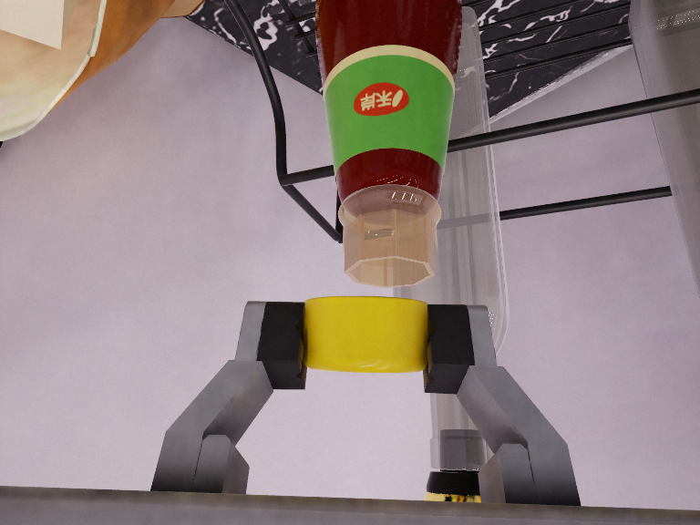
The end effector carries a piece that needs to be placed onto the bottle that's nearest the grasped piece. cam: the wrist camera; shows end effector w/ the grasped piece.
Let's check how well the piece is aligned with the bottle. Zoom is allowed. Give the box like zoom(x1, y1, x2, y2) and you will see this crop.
zoom(190, 110, 450, 370)
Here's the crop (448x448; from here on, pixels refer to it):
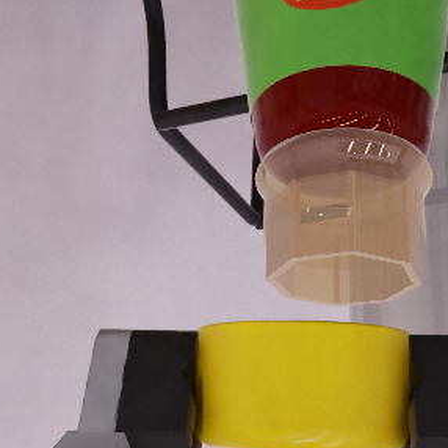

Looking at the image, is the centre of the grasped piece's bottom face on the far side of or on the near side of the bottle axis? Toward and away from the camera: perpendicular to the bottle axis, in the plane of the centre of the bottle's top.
near side

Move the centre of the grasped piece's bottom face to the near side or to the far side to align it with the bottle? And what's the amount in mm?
10.1 mm to the far side

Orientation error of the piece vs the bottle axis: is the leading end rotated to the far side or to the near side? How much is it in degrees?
12 degrees to the near side

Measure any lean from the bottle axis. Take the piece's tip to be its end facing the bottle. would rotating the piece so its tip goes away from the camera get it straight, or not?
yes

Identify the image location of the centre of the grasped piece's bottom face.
(303, 331)

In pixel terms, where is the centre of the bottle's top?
(344, 281)

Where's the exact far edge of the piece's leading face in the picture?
(305, 340)

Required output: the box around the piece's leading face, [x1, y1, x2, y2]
[198, 319, 408, 340]

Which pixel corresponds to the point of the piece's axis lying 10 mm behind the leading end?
(302, 399)

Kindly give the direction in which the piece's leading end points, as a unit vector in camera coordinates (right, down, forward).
[0.02, -0.98, 0.18]

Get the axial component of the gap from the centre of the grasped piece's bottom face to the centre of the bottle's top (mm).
11.7

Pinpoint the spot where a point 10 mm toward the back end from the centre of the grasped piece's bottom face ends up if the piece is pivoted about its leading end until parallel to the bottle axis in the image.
(302, 397)

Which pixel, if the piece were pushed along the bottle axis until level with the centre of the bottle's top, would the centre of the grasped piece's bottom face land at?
(304, 257)
